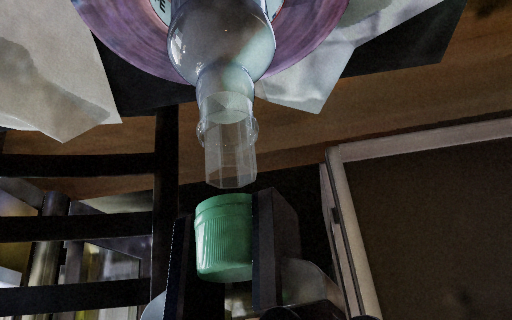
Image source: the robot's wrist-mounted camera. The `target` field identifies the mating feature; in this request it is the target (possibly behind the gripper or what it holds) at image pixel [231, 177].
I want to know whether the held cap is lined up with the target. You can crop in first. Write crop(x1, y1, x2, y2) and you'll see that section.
crop(120, 60, 350, 290)
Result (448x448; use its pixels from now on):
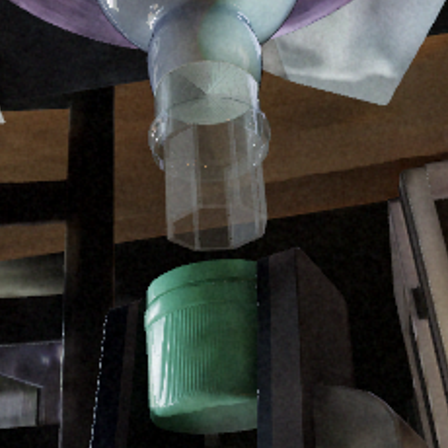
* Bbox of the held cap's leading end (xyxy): [147, 258, 286, 314]
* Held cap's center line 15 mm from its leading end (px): (224, 371)
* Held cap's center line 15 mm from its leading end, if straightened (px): (223, 371)
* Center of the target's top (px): (216, 228)
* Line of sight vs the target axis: 63°
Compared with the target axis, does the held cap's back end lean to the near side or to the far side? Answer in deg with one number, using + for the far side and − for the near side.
0
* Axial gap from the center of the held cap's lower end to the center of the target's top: 14.5 mm
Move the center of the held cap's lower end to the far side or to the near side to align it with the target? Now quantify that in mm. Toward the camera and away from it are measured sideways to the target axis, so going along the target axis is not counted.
Far side, 4.8 mm
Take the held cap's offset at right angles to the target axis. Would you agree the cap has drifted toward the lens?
Yes
